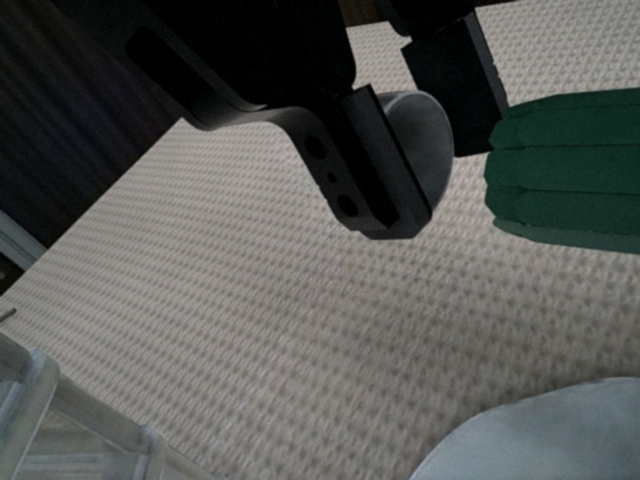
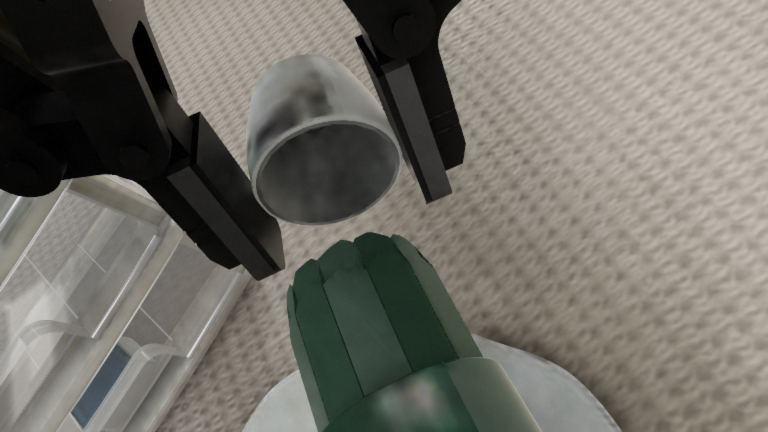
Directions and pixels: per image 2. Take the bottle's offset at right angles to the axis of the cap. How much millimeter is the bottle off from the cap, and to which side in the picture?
1.9 mm to the left

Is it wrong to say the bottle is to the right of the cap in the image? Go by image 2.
Yes

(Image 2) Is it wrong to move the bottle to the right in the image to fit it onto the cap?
No

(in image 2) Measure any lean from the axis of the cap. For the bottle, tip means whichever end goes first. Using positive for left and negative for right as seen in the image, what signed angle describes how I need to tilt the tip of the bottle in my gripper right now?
-5°

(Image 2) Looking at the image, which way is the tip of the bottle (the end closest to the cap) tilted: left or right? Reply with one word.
left

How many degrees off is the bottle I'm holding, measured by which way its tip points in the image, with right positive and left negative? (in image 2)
-5°
